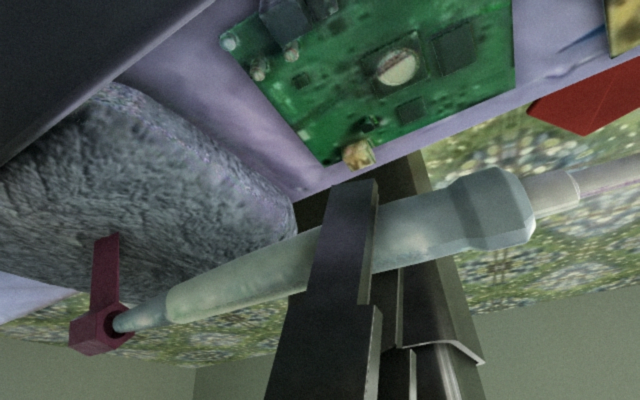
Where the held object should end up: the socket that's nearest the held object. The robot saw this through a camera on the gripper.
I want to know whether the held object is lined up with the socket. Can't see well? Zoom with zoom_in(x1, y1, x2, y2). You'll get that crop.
zoom_in(60, 280, 180, 400)
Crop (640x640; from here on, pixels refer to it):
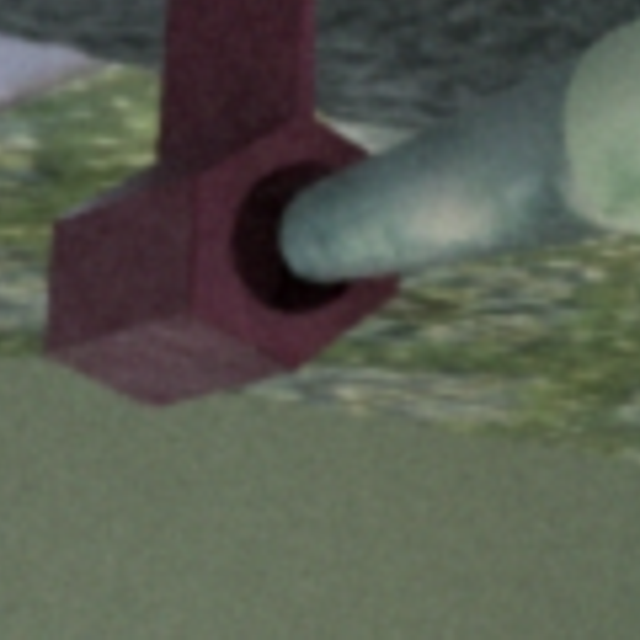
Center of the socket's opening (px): (302, 236)
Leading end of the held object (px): (320, 233)
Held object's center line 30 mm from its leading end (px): (596, 148)
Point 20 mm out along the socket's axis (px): (466, 186)
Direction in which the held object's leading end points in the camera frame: [-0.90, 0.33, 0.30]
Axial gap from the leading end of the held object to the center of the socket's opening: 2.1 mm
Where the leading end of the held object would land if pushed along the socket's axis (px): (304, 238)
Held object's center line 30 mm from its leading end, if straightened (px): (573, 156)
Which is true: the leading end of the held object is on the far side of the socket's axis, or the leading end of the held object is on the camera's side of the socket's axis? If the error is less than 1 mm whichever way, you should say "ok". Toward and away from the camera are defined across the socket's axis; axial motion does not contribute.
ok
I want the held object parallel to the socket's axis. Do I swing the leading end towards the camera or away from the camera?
Away
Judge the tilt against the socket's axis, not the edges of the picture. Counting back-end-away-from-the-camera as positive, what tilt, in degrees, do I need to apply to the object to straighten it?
-4.5 degrees
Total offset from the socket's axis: 0.2 mm
